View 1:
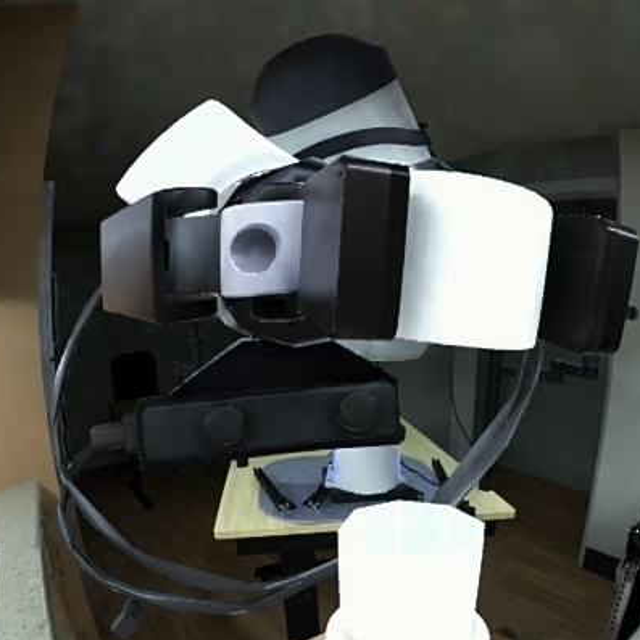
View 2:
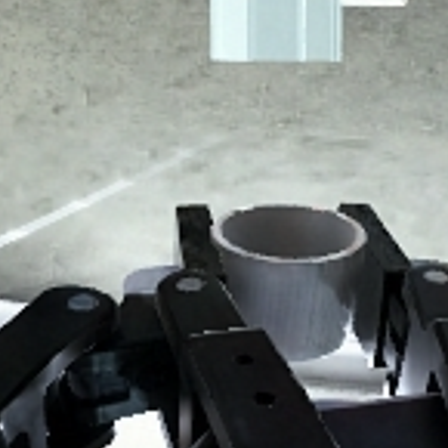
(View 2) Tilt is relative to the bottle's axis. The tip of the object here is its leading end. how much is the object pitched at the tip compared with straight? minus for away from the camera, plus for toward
+9°

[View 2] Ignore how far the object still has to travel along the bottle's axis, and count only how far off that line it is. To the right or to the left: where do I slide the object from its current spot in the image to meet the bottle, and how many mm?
To the left, 3.3 mm

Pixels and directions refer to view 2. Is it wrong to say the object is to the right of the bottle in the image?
No

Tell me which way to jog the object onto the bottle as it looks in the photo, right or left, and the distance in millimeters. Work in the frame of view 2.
Left, 3.3 millimeters

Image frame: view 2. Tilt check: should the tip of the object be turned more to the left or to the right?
left

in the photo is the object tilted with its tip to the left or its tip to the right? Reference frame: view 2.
right
